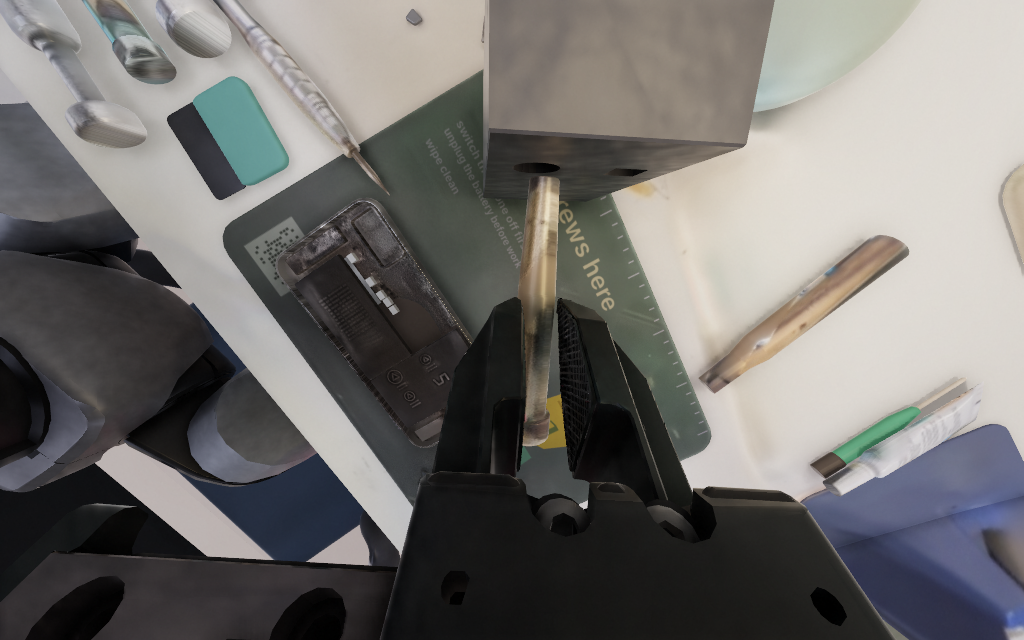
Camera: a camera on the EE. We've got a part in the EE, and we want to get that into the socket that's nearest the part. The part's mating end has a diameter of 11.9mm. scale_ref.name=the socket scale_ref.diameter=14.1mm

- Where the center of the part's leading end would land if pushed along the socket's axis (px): (545, 169)
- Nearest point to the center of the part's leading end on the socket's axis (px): (535, 177)
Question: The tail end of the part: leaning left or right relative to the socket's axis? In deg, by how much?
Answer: Left, 1°
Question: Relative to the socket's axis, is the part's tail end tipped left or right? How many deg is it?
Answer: Left, 1°
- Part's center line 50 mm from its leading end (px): (533, 336)
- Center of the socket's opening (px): (536, 168)
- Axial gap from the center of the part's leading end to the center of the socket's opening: 2.6 mm
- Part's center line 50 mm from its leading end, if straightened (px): (537, 336)
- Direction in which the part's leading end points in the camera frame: [0.05, -0.97, -0.24]
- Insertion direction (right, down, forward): [0.02, -0.97, -0.25]
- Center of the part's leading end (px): (544, 178)
